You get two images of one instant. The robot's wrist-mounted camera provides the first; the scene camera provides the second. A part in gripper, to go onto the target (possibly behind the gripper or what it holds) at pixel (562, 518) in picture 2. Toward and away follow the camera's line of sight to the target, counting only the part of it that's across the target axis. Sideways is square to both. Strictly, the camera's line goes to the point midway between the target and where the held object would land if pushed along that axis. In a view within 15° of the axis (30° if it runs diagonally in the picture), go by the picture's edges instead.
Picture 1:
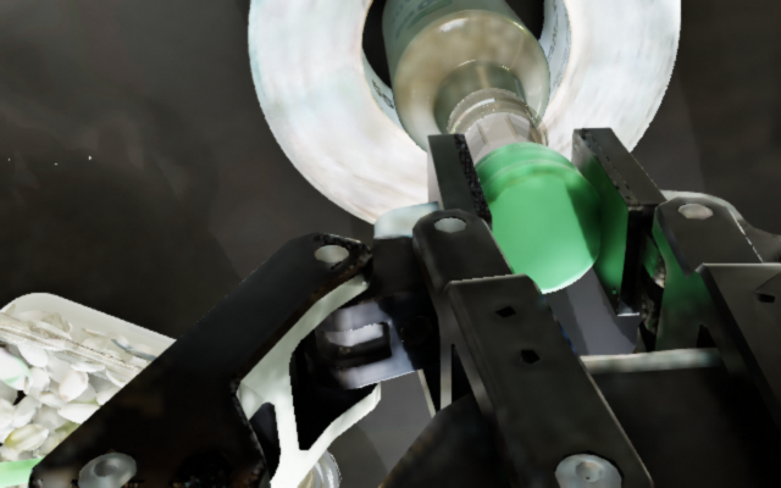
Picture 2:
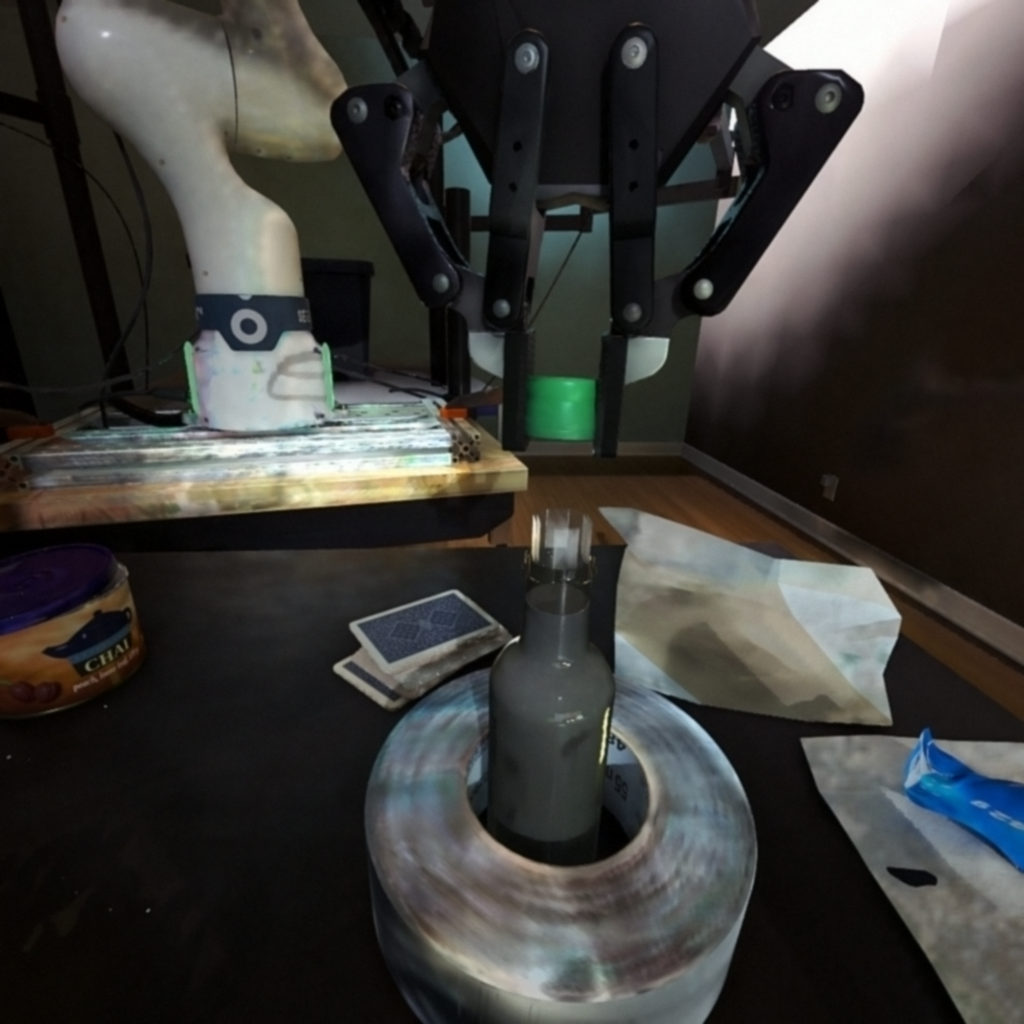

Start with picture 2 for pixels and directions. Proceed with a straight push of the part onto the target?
No. Tilt the part's back end 6° toward the camera, pivoting on its leading end. Move the part 2.6 mm right and 6.1 mm toward the camera. Then slide it straight on.
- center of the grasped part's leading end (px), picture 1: (520, 202)
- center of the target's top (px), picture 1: (510, 175)
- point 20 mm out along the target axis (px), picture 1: (526, 212)
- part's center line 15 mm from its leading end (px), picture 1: (535, 227)
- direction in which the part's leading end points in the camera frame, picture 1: [-0.05, -0.36, 0.93]
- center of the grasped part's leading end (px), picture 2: (559, 435)
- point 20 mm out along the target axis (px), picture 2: (566, 461)
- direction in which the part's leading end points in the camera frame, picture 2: [-0.05, 0.97, 0.25]
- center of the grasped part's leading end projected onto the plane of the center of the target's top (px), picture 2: (555, 511)
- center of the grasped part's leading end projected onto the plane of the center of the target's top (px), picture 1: (498, 152)
